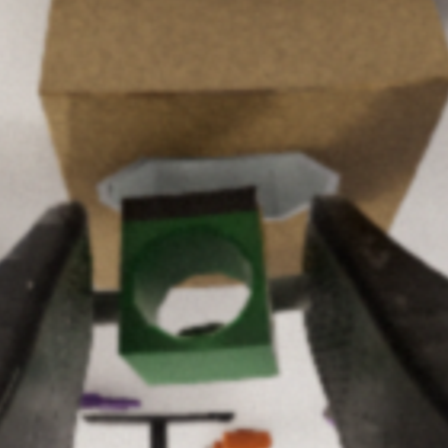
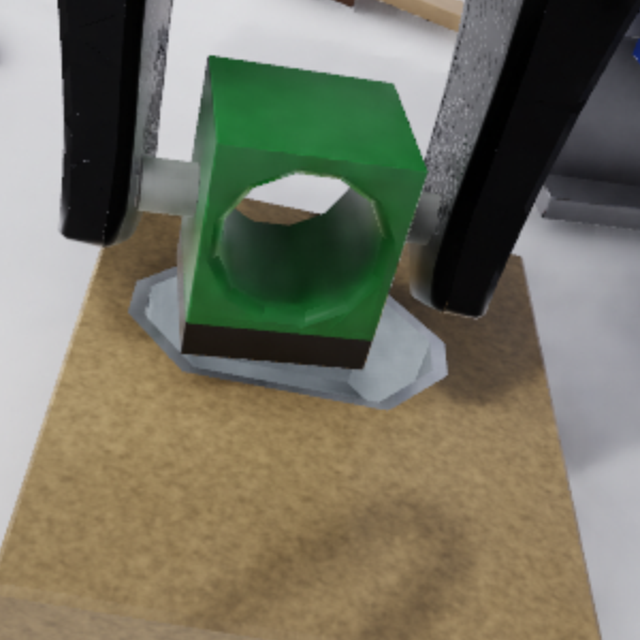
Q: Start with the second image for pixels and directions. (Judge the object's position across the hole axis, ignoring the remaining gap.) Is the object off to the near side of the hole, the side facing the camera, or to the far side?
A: near
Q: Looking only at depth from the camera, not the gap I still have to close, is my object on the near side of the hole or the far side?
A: It's on the near side.
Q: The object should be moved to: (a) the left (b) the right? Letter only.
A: b
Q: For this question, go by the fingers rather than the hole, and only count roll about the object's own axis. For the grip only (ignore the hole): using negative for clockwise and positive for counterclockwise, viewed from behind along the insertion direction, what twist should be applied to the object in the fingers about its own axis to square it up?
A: -9°
